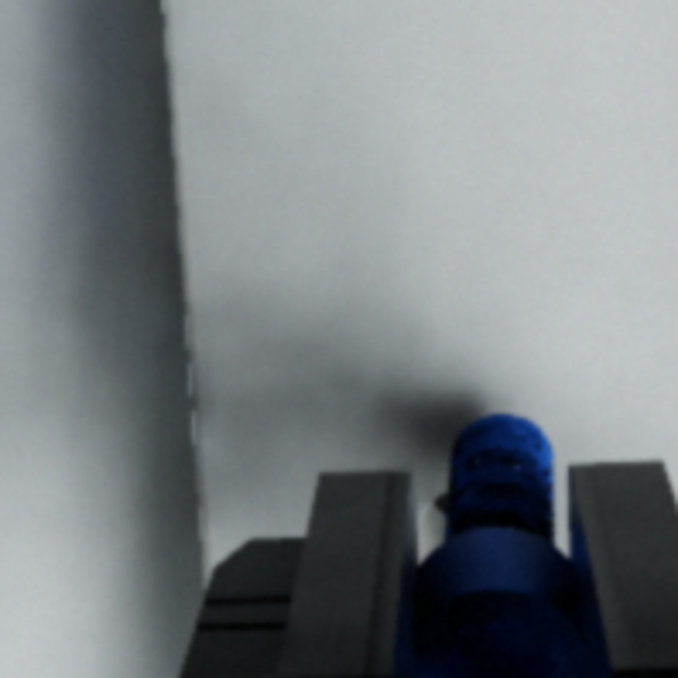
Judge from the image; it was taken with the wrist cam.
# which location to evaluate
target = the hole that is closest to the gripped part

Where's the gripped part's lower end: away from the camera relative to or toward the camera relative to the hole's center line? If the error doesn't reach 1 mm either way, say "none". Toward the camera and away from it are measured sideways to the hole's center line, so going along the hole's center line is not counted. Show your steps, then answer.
Leading end at (501, 457), hole at (471, 538)
Gap along the axis ≈ 3.7 mm
Pushed straight in, it lands at (502, 441)
Its miss has a component of 99.5 px toward the camera
Scale that way ≈ 11.34 px/mm
Offset = 99.5 / 11.34 = 8.8 mm
Final answer: Toward
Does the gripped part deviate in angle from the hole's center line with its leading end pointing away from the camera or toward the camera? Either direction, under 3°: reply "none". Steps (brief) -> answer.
If it were straight, the gripped part would be seen about 21° from end-on
It's seen about 30° from end-on
Its back end leans 30 - 21 = 9° away from the camera, so its leading end points toward the camera
Final answer: Toward
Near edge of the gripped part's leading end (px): (504, 411)
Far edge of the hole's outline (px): (468, 589)
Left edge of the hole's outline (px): (417, 535)
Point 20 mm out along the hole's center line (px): (464, 644)
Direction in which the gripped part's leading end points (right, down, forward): [0.06, -0.40, 0.91]
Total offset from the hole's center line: 9.0 mm
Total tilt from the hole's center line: 10°
